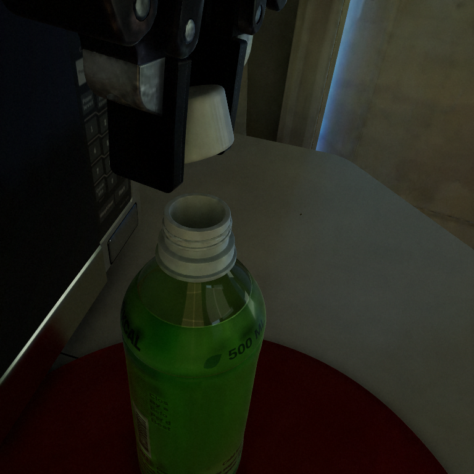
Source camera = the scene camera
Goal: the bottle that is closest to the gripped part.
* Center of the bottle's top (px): (197, 210)
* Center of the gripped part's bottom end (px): (188, 150)
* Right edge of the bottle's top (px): (231, 211)
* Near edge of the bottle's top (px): (197, 232)
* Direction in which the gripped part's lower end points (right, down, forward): [0.18, 0.87, 0.45]
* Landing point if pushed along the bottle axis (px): (187, 221)
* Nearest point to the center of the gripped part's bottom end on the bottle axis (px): (199, 142)
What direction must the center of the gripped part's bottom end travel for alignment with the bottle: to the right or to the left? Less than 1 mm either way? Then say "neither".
Right
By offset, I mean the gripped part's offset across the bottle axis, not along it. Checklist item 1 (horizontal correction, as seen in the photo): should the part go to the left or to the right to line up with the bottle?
Right
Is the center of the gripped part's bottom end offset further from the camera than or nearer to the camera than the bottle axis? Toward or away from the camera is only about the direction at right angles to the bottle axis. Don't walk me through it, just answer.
Nearer
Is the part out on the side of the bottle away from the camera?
No
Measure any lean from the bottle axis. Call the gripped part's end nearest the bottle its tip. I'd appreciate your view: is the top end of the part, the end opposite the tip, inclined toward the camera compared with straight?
No
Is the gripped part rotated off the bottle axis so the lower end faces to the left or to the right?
Right
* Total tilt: 19°
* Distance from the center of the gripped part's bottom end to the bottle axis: 7.3 mm
